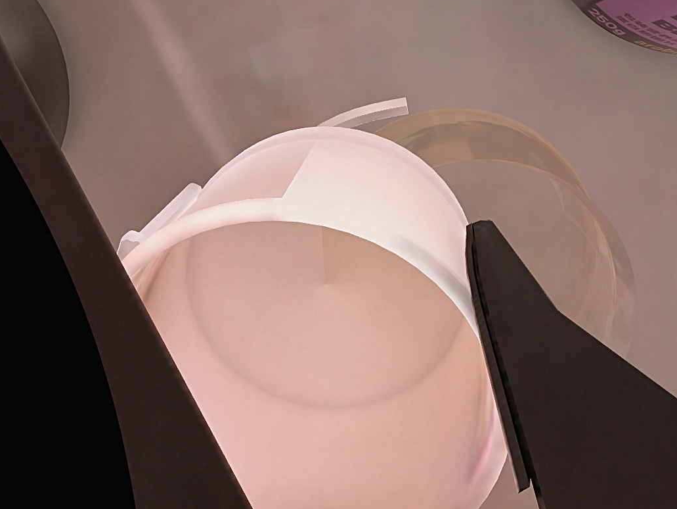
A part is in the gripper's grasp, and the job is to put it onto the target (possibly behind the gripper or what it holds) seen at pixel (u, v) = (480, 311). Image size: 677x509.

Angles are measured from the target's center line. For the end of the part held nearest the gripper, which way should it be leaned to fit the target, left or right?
right

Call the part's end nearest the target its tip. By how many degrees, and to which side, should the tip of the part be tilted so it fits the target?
4° to the left

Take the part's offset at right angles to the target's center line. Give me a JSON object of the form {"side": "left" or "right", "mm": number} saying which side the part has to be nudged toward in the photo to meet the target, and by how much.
{"side": "right", "mm": 32.5}

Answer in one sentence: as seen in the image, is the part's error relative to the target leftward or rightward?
Its error is leftward.

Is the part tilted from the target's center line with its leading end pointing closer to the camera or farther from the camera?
closer

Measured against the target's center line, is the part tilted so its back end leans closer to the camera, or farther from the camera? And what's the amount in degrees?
10° farther

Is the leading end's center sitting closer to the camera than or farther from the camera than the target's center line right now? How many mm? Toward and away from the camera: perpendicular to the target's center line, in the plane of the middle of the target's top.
17.7 mm closer
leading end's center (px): x=330, y=266
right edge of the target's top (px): x=637, y=293
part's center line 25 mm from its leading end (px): x=314, y=322
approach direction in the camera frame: [0.06, -0.17, 0.98]
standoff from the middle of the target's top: 10.2 mm
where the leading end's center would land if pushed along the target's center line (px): x=333, y=256
